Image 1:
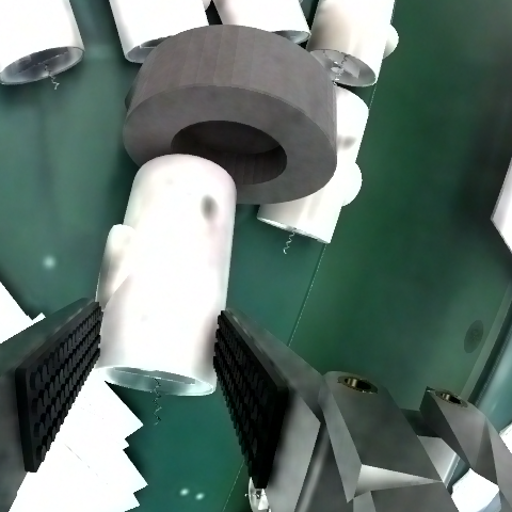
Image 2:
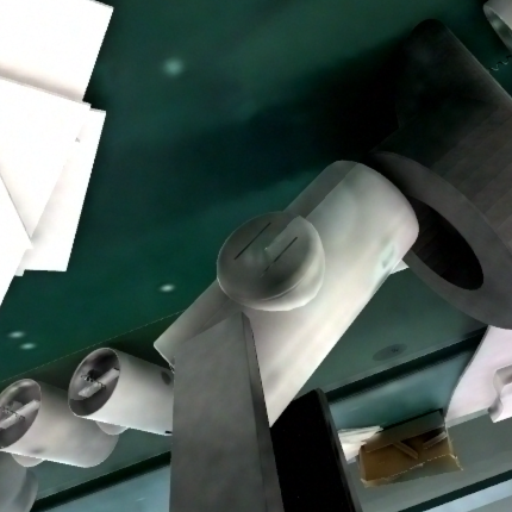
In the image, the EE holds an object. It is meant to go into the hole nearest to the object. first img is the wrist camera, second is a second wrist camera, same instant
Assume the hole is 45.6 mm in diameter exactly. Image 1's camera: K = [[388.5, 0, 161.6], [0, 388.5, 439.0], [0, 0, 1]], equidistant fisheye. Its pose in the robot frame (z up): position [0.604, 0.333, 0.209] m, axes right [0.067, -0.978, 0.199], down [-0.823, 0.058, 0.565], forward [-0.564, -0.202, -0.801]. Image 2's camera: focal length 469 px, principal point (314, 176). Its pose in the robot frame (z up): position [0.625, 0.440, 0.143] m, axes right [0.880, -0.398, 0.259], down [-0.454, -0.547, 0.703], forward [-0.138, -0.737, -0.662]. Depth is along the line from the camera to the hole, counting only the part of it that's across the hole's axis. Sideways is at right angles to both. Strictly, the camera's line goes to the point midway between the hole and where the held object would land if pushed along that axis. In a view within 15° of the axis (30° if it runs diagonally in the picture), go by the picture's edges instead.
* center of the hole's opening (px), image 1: (228, 155)
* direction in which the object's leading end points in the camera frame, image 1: [0.15, -0.99, 0.05]
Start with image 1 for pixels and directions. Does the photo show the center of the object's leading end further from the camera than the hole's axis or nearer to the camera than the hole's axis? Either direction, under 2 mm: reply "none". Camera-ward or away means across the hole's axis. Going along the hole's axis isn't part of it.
further
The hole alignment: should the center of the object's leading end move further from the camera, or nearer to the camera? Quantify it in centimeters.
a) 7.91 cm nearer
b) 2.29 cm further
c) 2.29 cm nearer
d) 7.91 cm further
c
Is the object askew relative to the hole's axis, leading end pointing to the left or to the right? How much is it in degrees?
left, 1 deg
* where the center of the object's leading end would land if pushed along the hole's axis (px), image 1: (187, 177)
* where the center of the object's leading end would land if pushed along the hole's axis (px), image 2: (381, 193)
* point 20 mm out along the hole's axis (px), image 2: (395, 277)
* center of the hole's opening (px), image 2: (432, 242)
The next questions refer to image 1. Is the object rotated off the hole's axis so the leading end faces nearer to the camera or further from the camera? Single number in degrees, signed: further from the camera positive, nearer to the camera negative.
10
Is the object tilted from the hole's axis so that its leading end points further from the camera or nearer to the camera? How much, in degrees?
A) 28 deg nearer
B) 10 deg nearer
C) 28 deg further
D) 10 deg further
D
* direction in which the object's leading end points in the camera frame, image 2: [0.64, -0.65, 0.42]
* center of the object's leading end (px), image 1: (185, 184)
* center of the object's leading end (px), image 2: (373, 200)
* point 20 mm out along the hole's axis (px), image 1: (222, 196)
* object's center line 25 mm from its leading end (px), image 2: (334, 244)
